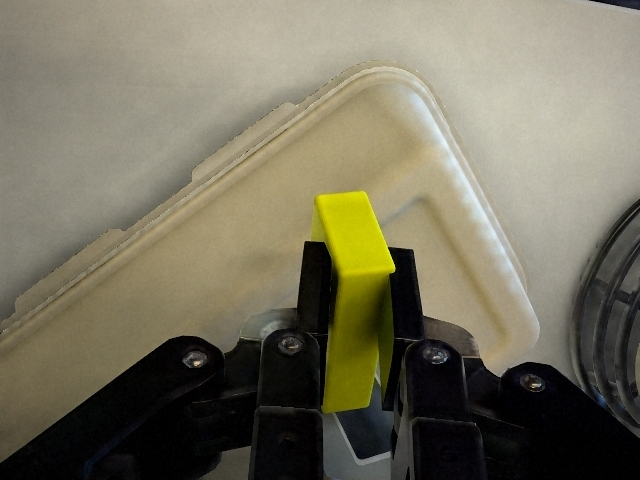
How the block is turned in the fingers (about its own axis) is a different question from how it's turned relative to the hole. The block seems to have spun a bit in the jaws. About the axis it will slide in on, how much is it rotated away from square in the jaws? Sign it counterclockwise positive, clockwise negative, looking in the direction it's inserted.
15°
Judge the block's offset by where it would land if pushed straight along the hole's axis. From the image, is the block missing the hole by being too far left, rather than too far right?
Yes
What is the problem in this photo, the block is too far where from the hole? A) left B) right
A
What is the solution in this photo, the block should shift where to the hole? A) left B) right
B
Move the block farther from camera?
No
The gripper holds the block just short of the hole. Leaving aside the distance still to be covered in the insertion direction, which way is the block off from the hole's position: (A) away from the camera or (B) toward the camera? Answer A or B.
A
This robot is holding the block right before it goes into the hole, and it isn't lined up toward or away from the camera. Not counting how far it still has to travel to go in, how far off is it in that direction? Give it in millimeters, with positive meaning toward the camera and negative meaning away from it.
-10 mm
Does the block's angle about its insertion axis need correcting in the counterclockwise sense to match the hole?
Yes.
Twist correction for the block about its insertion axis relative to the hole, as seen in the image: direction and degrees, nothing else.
counterclockwise 9°
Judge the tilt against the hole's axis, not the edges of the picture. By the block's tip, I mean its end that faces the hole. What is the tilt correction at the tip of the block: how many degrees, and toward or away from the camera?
3° toward the camera
